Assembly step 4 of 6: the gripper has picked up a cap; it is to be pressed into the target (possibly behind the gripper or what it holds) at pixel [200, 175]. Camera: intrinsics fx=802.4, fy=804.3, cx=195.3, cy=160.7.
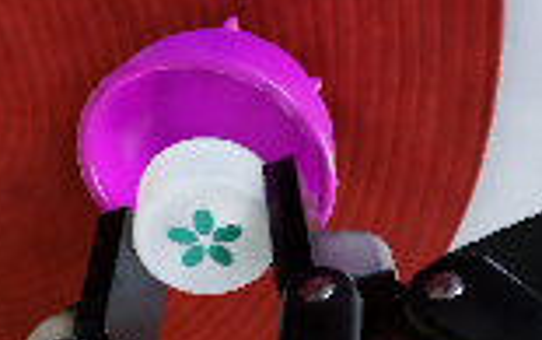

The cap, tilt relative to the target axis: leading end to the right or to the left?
Left
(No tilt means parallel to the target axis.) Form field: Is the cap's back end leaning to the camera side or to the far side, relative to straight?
The back end leans 7° to the camera side.
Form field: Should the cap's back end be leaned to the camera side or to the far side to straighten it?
The back end should be leaned 7° to the far side.
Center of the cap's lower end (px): (207, 195)
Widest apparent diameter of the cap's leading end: 137 px
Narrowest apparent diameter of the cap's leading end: 112 px
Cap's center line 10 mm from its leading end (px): (206, 222)
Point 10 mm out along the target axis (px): (188, 202)
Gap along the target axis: 6 mm
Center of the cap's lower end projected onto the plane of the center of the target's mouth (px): (213, 180)
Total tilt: 14°
